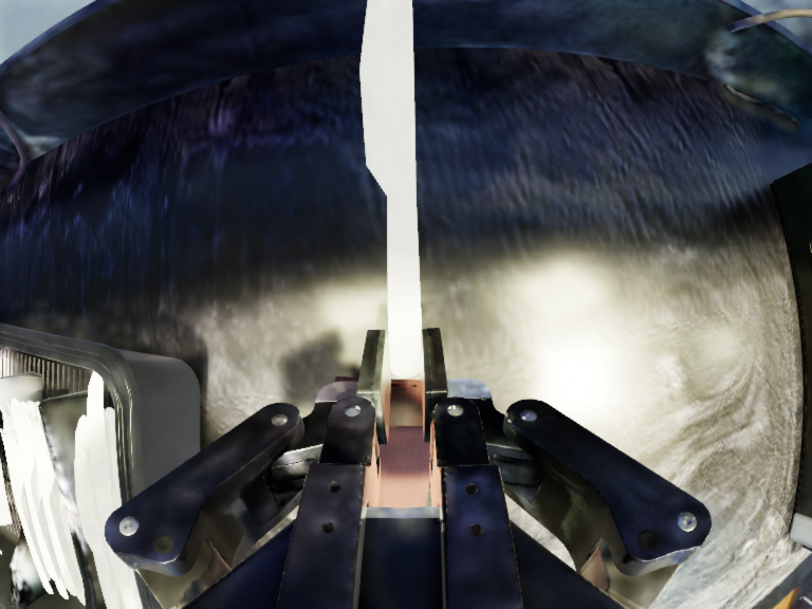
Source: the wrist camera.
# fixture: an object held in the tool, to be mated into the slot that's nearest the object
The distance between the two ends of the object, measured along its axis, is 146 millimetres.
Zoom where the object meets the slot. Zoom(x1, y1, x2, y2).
zoom(290, 240, 490, 440)
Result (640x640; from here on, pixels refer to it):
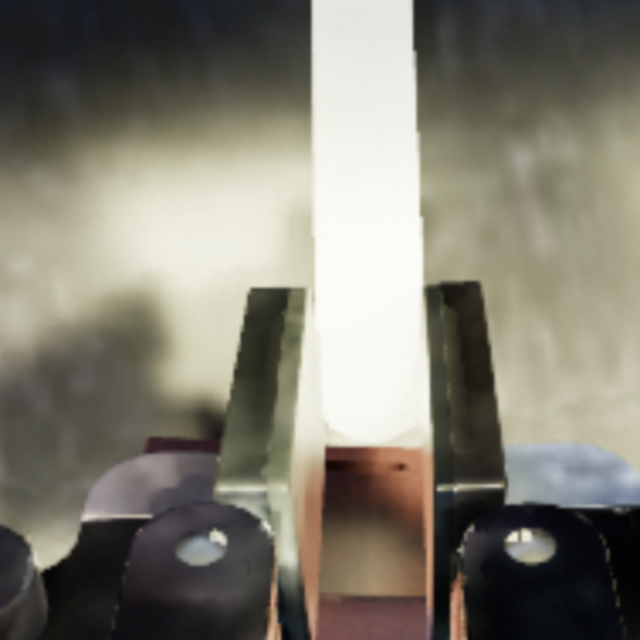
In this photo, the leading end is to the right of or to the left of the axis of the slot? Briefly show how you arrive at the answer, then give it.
Leading end at (374,439), slot at (356,466)
Gap along the axis ≈ 7.5 mm
Pushed straight in, it lands at (371,487)
Its miss has a component of 16.8 px right
Scale that way ≈ 8.04 px/mm
Offset = 16.8 / 8.04 = 2.1 mm
Answer: right
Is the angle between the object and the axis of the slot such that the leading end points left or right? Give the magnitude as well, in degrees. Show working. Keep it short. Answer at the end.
Leading end at (374,439)
30 mm back along its center line: (362,214)
If it were straight, that would be at (390,215)
The difference has a component of 28.5 px left
At about 9.31 px/mm, that's 28.5 / 9.31 = 3.1 mm
Its rear end leans asin(3.1 / 30) = 6° that way, so its leading end points right
Answer: right, 6°
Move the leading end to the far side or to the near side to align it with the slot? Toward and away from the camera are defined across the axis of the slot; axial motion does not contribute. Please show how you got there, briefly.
Leading end at (374,439), slot at (356,466)
Gap along the axis ≈ 7.5 mm
Pushed straight in, it lands at (371,487)
Its miss has a component of 19.4 px to the near side
Scale that way ≈ 4.99 px/mm
Offset = 19.4 / 4.99 = 3.9 mm
Answer: far side
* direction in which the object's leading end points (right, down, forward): [0.05, 0.90, 0.43]
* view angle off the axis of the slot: 52°
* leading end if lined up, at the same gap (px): (358,419)
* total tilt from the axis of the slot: 6°
